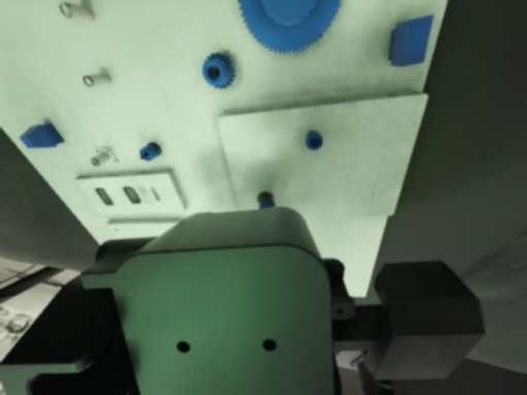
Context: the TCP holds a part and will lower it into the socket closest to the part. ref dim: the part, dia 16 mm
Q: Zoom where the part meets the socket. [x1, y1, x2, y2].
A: [210, 140, 320, 250]
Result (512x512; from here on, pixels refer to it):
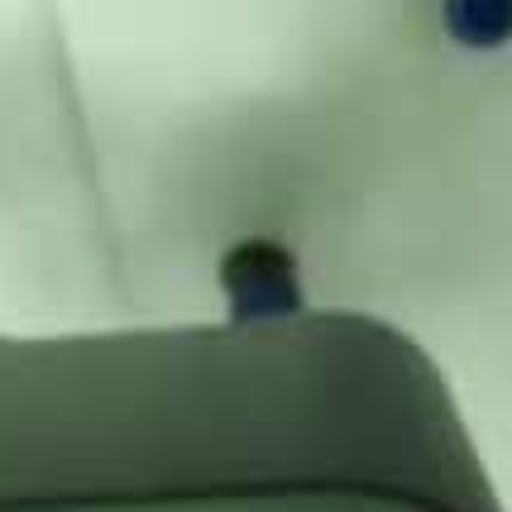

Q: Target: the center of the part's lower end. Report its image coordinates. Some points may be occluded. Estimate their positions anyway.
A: [266, 300]

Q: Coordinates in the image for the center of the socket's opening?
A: [259, 275]

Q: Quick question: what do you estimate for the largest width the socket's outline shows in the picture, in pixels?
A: 81 px

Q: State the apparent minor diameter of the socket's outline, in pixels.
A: 65 px

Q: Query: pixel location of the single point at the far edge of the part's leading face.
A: [260, 327]

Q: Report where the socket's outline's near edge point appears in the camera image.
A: [265, 241]

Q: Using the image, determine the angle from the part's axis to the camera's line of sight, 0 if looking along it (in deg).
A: 42°

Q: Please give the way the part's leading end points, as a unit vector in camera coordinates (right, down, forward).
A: [0.02, -0.64, 0.77]

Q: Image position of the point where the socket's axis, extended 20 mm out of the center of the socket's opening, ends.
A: [248, 334]

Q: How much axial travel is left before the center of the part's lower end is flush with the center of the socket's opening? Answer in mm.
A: 3.3 mm

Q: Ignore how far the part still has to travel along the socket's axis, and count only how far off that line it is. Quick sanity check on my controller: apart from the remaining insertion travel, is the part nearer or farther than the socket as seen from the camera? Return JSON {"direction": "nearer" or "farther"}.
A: {"direction": "farther"}

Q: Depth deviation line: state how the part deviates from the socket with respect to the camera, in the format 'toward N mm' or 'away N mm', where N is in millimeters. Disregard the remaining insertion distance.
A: away 3.8 mm
